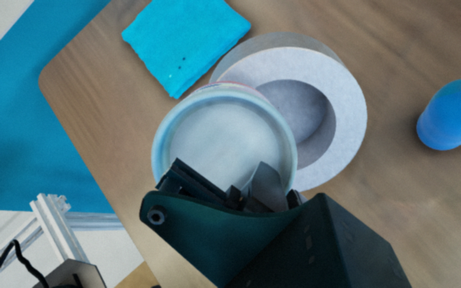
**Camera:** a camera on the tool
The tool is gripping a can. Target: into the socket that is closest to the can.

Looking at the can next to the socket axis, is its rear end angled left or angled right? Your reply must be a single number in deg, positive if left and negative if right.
-3

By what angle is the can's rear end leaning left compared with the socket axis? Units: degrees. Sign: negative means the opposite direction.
-3

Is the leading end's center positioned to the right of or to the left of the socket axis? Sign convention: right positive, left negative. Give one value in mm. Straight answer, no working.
-34.5

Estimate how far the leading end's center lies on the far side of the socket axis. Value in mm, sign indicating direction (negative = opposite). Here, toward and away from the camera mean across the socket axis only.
-6.0

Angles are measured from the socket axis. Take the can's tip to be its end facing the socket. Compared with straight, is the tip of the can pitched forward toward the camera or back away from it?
The tip is pitched back away from the camera.

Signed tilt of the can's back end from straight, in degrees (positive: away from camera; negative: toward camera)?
-15°
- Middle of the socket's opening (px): [282, 129]
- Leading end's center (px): [226, 134]
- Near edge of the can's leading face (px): [221, 80]
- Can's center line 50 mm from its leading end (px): [224, 159]
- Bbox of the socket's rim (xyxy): [230, 79, 336, 172]
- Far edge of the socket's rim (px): [283, 172]
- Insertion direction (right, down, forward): [0.03, -0.50, 0.86]
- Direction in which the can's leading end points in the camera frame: [0.01, -0.26, 0.97]
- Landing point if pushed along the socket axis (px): [227, 124]
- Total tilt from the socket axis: 15°
